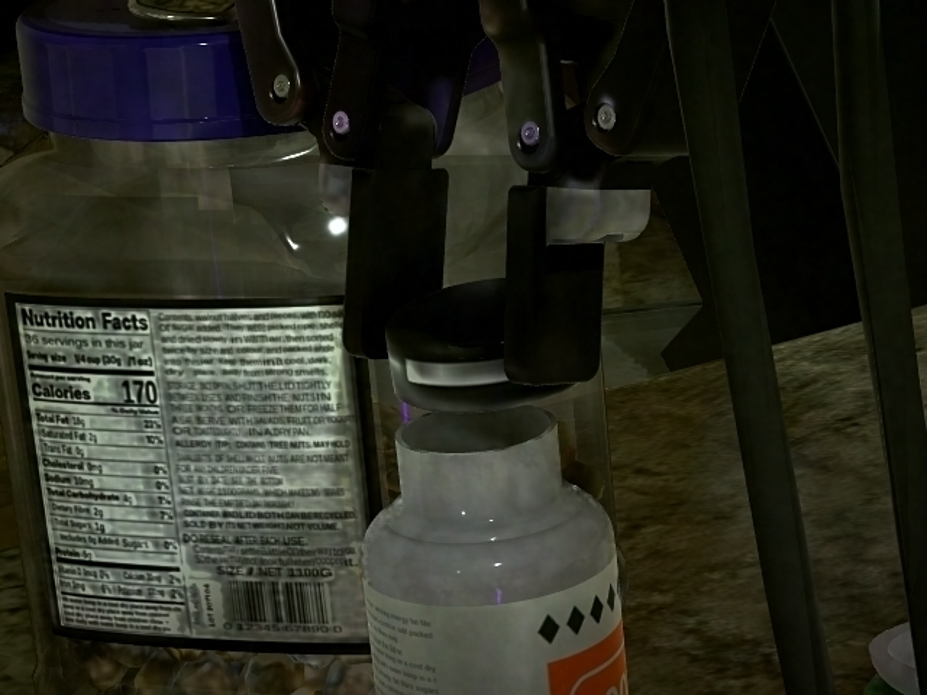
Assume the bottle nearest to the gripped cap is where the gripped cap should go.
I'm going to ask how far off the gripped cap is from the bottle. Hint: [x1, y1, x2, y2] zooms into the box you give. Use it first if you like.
[340, 210, 710, 580]
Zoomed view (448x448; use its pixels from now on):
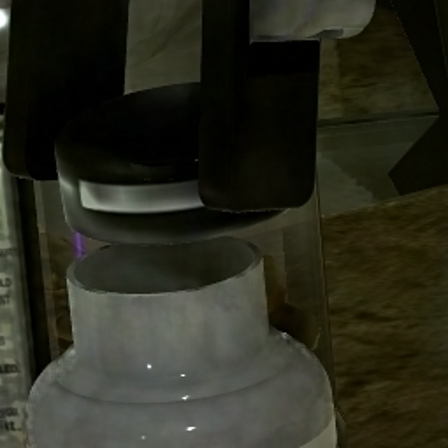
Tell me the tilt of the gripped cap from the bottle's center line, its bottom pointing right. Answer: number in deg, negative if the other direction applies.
3
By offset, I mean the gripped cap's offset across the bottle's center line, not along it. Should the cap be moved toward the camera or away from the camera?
toward the camera
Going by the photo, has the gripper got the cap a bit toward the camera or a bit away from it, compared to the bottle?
A bit away from the camera, 10.3 mm.
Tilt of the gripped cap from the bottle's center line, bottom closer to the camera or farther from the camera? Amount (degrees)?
farther, 2 degrees
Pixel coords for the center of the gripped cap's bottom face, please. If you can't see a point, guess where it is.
(187, 201)
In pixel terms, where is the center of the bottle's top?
(164, 263)
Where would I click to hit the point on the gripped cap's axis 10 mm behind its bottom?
(178, 144)
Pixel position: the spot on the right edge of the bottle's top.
(263, 254)
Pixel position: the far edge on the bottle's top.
(161, 234)
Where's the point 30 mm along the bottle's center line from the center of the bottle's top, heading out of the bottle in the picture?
(146, 85)
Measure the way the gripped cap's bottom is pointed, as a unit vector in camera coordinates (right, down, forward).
[0.14, 0.94, 0.32]
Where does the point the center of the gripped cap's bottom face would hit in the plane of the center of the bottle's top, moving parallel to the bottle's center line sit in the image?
(191, 241)
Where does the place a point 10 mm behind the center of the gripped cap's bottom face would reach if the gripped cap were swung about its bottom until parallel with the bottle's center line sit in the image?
(181, 143)
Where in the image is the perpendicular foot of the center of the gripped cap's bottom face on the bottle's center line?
(160, 223)
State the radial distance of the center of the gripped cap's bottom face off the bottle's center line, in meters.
0.0114 m
